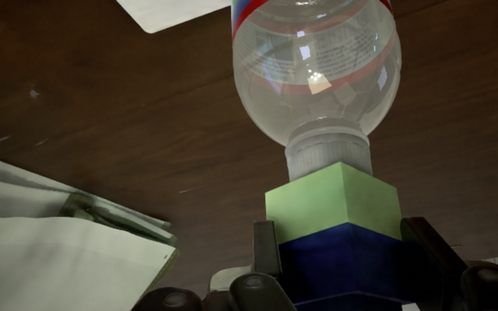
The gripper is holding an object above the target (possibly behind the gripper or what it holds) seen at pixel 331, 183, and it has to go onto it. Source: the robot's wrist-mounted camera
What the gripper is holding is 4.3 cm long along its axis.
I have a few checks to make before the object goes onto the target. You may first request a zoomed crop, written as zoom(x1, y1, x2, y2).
zoom(190, 41, 460, 311)
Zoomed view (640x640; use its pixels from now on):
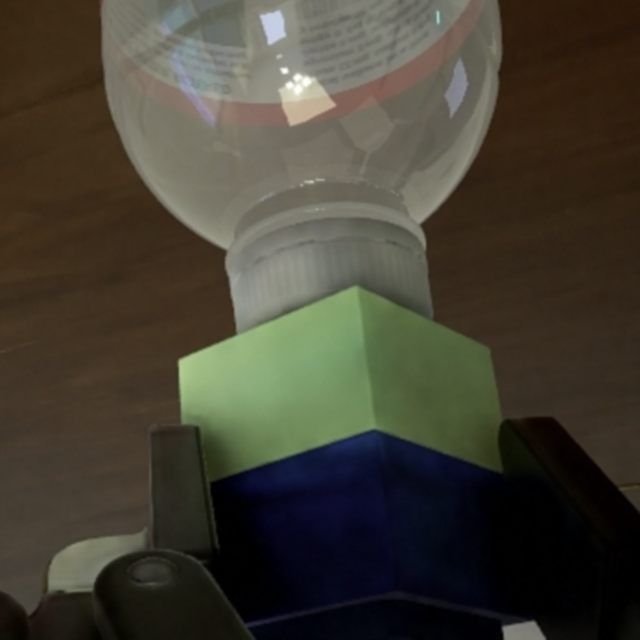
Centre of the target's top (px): (335, 338)
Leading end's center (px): (333, 352)
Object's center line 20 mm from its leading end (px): (349, 488)
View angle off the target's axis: 66°
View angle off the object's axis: 68°
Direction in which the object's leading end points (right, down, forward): [-0.04, -0.89, 0.45]
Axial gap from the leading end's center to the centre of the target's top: 1.2 mm
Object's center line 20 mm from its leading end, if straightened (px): (351, 487)
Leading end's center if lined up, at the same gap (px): (336, 345)
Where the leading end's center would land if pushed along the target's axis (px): (332, 345)
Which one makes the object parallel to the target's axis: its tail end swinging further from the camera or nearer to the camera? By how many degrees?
Nearer, 1°
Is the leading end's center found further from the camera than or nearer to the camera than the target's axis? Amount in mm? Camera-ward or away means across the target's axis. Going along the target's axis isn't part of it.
Further, 2.3 mm
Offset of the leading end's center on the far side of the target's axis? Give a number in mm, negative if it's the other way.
+2.3
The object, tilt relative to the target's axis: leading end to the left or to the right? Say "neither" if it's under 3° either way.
neither
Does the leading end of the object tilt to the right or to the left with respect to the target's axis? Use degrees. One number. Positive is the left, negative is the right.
-1
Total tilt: 1°
